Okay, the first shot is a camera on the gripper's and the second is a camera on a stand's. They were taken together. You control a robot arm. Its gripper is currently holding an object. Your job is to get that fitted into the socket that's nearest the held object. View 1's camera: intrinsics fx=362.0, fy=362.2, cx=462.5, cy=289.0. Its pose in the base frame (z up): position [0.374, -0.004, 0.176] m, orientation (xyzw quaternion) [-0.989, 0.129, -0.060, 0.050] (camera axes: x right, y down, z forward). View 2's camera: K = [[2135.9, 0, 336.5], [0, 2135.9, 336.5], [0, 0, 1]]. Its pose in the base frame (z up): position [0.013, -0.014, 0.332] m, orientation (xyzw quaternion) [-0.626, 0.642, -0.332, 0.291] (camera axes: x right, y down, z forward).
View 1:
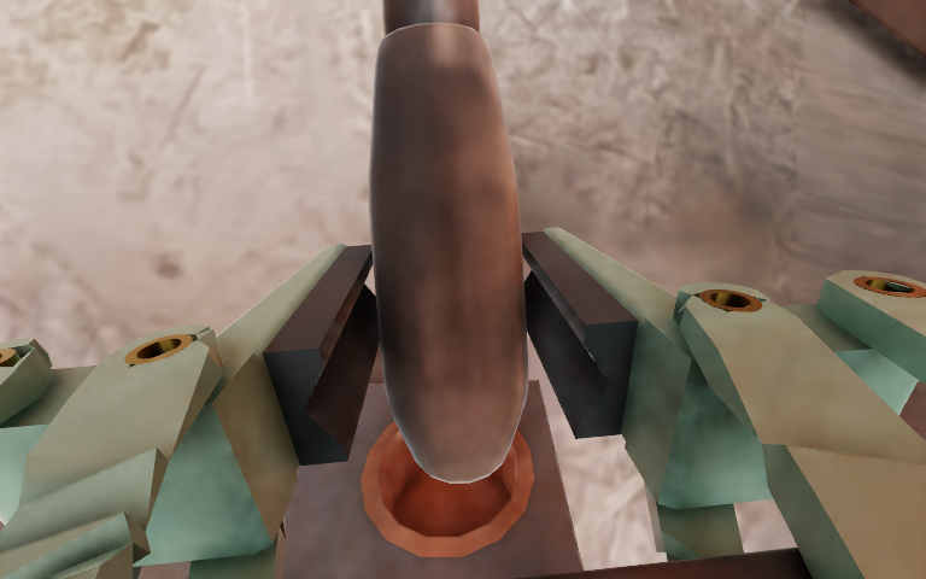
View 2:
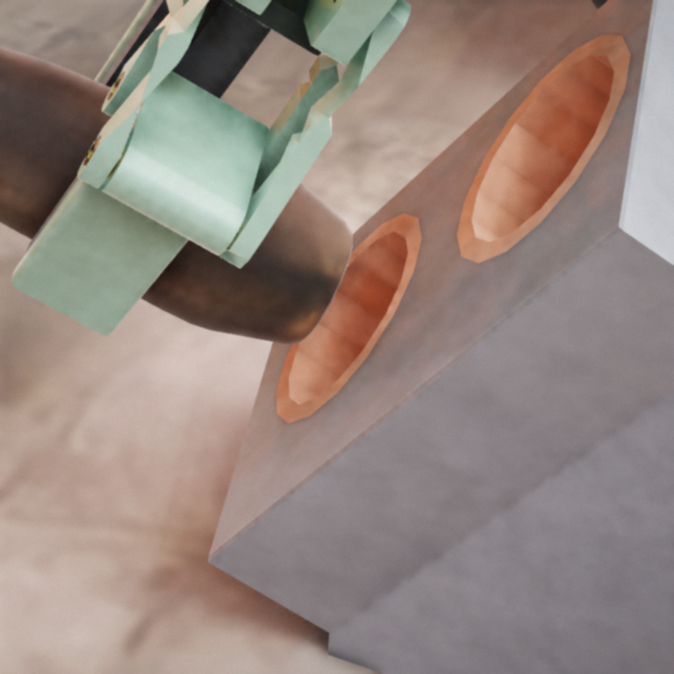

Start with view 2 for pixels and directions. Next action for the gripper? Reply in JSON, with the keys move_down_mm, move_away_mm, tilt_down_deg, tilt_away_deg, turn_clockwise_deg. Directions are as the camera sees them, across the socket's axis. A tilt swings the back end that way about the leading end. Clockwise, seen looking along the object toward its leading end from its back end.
{"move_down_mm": 2.8, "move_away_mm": -3.5, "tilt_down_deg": -7, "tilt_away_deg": -6, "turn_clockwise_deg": 0}
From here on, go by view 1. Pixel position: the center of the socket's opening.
(447, 463)
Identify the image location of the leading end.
(461, 448)
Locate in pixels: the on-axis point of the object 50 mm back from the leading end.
(450, 287)
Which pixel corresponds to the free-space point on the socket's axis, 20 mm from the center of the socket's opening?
(442, 415)
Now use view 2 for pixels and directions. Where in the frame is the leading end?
(326, 288)
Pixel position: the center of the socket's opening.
(346, 317)
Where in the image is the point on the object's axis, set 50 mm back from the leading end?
(112, 183)
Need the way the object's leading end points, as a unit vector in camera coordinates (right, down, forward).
[0.88, 0.43, 0.20]
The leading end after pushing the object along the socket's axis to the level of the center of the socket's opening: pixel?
(349, 303)
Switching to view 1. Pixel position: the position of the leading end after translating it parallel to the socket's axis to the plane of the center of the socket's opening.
(462, 461)
